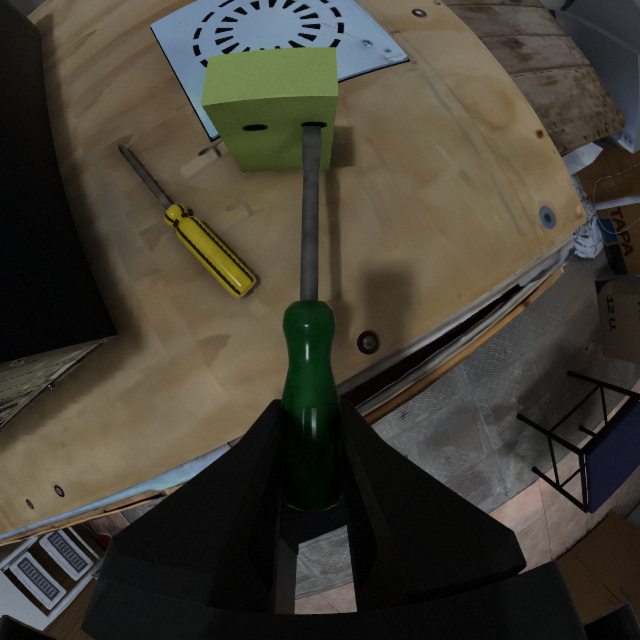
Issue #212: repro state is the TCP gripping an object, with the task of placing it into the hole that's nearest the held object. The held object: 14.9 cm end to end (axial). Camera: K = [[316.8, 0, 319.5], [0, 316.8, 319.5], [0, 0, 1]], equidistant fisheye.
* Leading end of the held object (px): [312, 126]
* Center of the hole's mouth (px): [314, 124]
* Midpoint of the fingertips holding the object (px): [310, 412]
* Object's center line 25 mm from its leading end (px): [311, 171]
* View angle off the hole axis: 59°
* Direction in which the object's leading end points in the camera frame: [-0.01, -0.99, 0.14]
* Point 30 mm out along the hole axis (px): [315, 185]
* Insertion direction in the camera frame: [-0.02, -1.00, -0.08]
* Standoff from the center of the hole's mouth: 2.3 mm
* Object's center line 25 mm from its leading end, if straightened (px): [312, 177]
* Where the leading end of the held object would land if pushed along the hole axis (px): [312, 122]
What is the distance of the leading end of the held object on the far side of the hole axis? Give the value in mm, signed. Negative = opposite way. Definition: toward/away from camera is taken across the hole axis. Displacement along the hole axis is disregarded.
-2.3
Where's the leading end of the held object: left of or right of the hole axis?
Left
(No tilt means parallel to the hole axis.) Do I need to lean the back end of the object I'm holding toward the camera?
No.
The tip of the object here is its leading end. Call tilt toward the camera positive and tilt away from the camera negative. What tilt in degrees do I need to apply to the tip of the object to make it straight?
+13°
